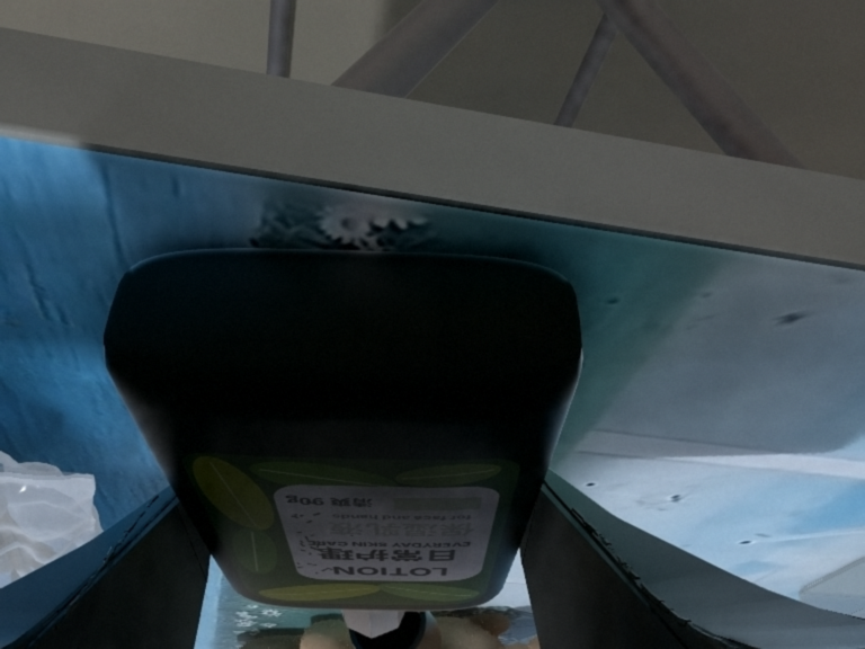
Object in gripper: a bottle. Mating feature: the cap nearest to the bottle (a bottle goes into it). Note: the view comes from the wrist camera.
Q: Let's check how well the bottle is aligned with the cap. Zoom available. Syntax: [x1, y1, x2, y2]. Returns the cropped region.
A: [270, 409, 510, 649]
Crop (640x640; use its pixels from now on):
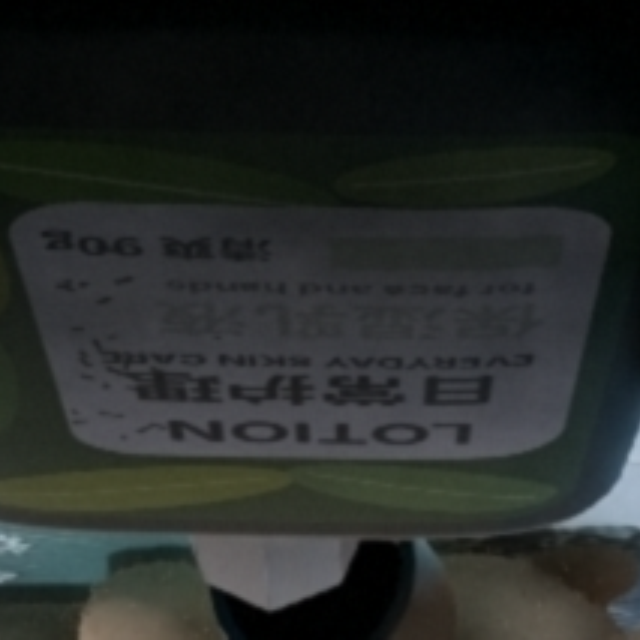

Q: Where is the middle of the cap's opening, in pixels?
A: [311, 567]

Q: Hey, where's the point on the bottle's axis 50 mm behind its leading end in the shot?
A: [255, 295]

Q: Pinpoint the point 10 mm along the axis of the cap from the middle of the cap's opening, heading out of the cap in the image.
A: [288, 541]

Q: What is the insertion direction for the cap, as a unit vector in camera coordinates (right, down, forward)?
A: [0.17, 0.55, 0.82]

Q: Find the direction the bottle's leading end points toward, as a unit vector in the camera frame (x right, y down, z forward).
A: [-0.03, 0.58, 0.81]

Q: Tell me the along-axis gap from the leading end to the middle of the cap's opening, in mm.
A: 27 mm

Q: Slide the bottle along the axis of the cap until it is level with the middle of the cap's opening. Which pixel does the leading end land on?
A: [340, 587]

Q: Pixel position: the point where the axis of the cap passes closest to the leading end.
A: [243, 490]

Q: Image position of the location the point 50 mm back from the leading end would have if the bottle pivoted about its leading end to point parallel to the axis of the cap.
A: [106, 318]

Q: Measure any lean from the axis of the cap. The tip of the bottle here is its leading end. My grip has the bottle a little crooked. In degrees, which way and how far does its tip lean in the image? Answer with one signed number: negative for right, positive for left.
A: 11.8°

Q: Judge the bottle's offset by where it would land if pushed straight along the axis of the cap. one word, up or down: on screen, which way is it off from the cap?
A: down

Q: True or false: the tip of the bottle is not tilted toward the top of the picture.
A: True
